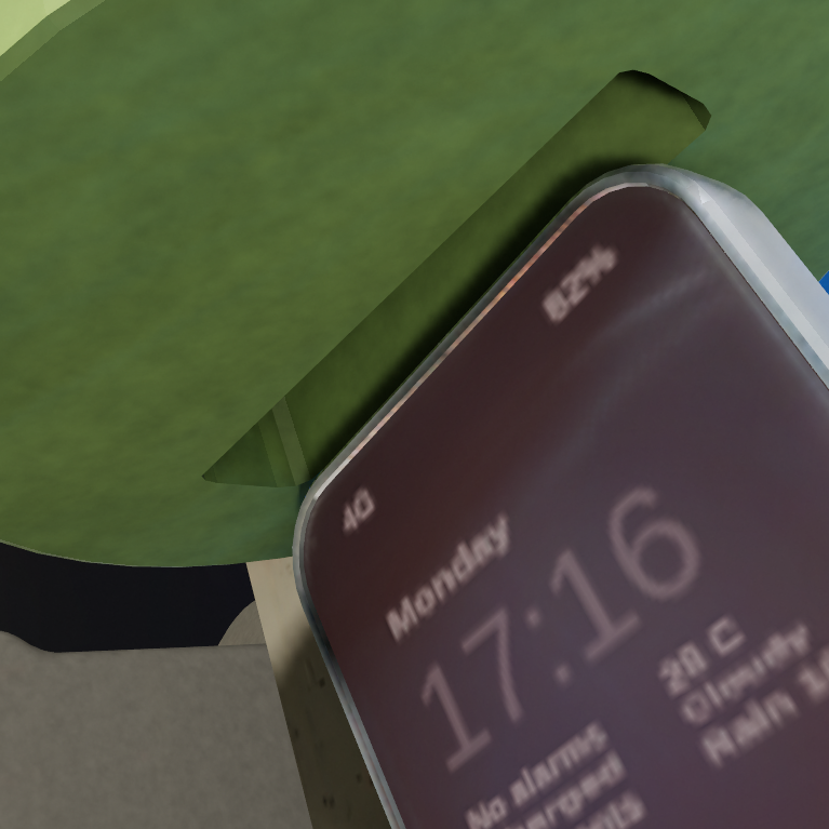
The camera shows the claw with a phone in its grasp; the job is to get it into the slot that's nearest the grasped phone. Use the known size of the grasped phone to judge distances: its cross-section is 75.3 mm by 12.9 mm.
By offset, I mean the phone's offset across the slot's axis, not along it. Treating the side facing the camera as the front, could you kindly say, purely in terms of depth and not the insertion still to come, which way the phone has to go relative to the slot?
Toward the front

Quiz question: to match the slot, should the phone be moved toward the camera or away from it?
Toward it

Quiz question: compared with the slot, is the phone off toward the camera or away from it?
Away from it

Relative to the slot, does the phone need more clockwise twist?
Yes.

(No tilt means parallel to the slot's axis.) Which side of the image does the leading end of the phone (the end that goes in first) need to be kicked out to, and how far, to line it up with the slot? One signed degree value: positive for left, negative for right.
-5°

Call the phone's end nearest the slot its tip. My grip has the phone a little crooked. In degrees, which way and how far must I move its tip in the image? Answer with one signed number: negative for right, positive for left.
-5°

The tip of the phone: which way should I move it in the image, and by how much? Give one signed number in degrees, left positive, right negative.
-5°

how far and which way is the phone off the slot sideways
1.7 mm right

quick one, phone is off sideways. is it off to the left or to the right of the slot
to the right
